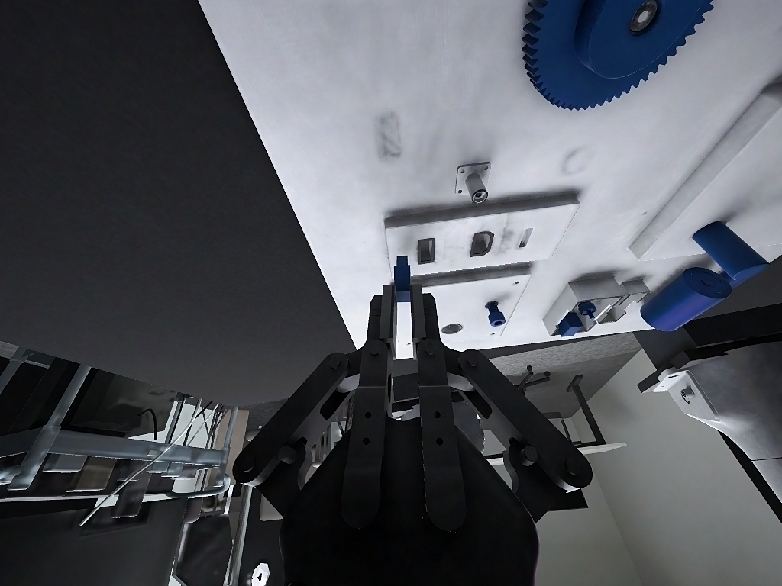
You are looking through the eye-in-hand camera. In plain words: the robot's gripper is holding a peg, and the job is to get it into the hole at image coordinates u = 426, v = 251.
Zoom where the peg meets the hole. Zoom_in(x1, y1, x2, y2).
zoom_in(330, 210, 430, 310)
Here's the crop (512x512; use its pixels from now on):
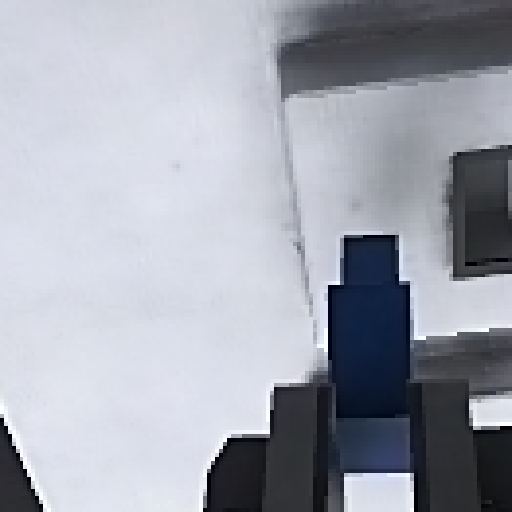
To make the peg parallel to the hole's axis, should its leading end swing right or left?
left
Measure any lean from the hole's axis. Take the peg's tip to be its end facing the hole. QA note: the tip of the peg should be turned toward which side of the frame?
Left
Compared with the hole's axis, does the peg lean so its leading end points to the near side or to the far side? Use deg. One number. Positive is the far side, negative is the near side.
7.4
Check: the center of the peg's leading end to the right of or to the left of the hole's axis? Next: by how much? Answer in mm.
left, 16.7 mm
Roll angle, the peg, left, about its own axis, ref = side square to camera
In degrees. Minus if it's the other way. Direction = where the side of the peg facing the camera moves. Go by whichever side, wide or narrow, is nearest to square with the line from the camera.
2.9
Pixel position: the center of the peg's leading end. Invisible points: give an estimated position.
[373, 290]
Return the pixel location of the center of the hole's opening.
[493, 214]
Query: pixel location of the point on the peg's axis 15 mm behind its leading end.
[373, 376]
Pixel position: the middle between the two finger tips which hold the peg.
[375, 480]
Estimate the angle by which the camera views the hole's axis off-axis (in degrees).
47.7°
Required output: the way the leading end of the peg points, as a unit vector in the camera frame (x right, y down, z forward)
[0.03, -0.75, 0.66]
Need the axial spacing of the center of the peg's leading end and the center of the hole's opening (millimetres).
10.7 mm
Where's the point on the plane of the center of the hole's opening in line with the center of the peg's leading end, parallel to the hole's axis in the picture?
[364, 227]
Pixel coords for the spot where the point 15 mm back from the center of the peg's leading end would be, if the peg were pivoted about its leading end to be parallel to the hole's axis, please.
[387, 385]
